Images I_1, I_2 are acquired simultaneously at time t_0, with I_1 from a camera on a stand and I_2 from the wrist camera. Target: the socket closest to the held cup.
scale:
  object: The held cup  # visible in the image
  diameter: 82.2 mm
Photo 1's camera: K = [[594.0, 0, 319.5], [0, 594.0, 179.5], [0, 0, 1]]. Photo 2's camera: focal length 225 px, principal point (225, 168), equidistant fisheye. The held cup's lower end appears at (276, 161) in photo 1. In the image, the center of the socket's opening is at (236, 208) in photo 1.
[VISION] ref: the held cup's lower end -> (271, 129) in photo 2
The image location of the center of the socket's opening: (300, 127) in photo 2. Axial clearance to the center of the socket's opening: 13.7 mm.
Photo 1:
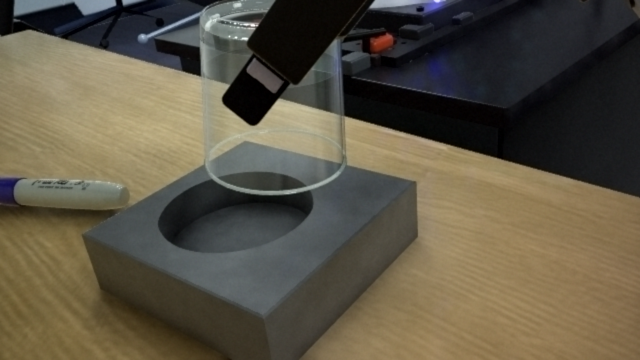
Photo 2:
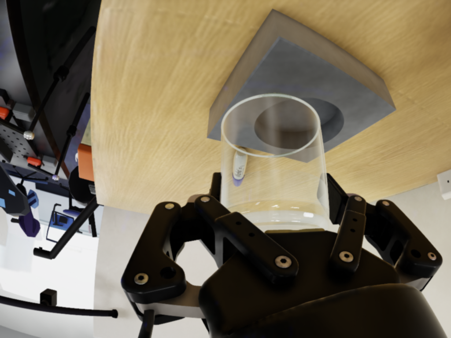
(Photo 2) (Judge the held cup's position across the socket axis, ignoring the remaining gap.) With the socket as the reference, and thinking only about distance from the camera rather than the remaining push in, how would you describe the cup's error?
Closer to the camera than the target
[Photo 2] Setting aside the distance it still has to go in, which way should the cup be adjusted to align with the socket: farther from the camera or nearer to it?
Farther
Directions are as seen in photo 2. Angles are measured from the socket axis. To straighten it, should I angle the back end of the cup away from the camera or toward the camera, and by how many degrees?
Away from the camera, 6 degrees
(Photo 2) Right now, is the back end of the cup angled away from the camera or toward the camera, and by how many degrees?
Toward the camera, 6 degrees
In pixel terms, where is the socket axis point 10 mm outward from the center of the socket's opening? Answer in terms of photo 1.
(233, 192)
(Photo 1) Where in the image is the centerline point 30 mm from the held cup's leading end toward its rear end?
(274, 113)
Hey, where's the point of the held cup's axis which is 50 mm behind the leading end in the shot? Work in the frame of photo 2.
(274, 184)
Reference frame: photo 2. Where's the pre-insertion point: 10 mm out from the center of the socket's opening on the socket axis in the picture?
(301, 136)
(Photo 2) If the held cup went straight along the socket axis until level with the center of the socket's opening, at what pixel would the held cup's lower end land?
(270, 115)
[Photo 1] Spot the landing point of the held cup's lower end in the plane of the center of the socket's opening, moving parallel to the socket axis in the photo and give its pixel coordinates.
(279, 182)
